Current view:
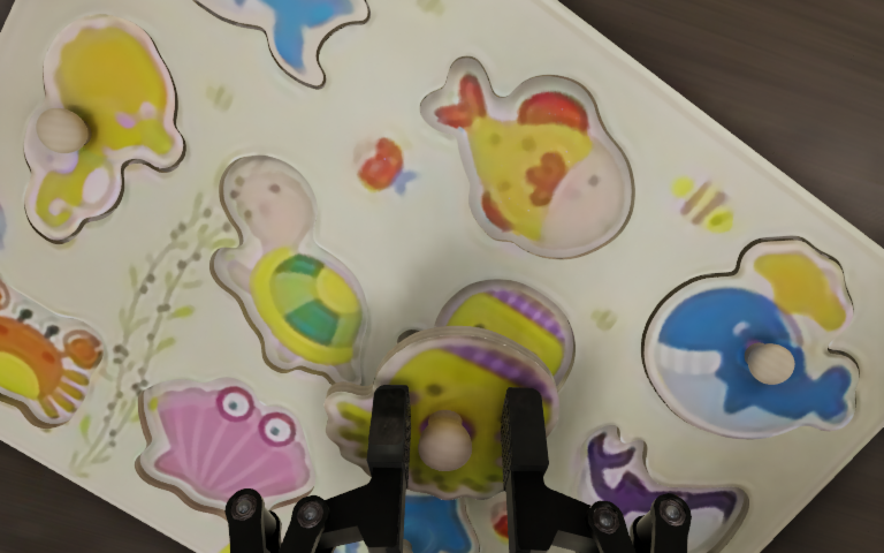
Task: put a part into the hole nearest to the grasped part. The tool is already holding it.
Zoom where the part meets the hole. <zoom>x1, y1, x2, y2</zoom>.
<zoom>250, 133, 670, 553</zoom>
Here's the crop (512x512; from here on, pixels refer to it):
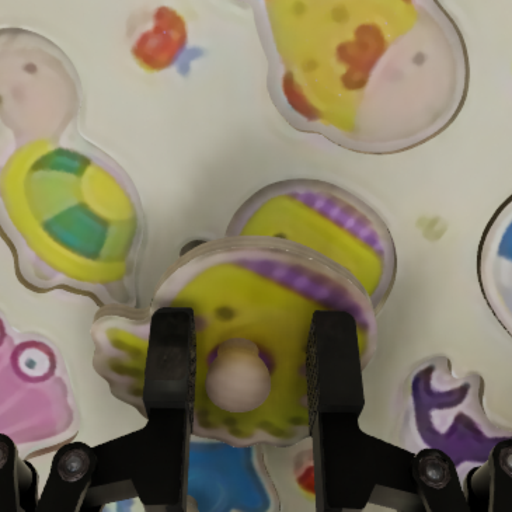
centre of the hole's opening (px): (290, 288)
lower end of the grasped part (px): (236, 350)
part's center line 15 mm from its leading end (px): (236, 408)
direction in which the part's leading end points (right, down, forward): [0.01, -0.52, 0.85]
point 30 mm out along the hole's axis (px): (298, 340)
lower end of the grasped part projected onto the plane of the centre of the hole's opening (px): (238, 278)
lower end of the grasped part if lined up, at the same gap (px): (302, 362)
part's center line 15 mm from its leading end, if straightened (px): (235, 388)
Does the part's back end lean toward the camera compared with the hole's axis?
no
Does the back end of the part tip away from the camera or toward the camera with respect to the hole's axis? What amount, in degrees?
away, 18 deg
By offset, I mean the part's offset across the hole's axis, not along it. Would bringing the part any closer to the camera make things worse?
Yes
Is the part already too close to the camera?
Yes
